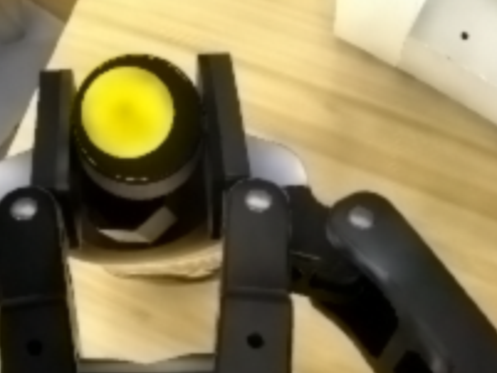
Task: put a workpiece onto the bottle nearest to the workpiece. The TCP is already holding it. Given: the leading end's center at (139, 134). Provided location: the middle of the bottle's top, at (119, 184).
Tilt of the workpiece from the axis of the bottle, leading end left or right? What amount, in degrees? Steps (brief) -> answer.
Leading end at (139, 134)
20 mm back along its center line: (137, 122)
If it were straight, that would be at (119, 109)
The difference has a component of 17.2 px right
At about 4.45 px/mm, that's 17.2 / 4.45 = 3.9 mm
Its tail end leans asin(3.9 / 20) = 11° that way, so its leading end points left
=> 11° left
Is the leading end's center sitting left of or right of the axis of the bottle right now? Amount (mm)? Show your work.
Leading end at (139, 134), bottle at (119, 184)
Gap along the axis ≈ 12.2 mm
Pushed straight on, it lands at (149, 147)
Its miss has a component of 30.7 px right
Scale that way ≈ 3.7 px/mm
Offset = 30.7 / 3.7 = 8.3 mm
=> 8.3 mm right
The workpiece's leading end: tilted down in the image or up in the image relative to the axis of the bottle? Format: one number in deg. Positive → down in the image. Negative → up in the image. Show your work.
Leading end at (139, 134)
20 mm back along its center line: (137, 122)
If it were straight, that would be at (119, 109)
The difference has a component of 13.3 px down in the image
At about 4.32 px/mm, that's 13.3 / 4.32 = 3.1 mm
Its tail end leans asin(3.1 / 20) = 9° that way, so its leading end points up in the image
=> -9
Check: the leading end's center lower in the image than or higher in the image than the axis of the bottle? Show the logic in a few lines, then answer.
Leading end at (139, 134), bottle at (119, 184)
Gap along the axis ≈ 12.2 mm
Pushed straight on, it lands at (149, 147)
Its miss has a component of 34.6 px up in the image
Scale that way ≈ 3.67 px/mm
Offset = 34.6 / 3.67 = 9.4 mm
=> Higher
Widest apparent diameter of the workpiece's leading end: 129 px
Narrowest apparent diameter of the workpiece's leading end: 126 px
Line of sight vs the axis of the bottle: 19°
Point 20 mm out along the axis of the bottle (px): (99, 166)
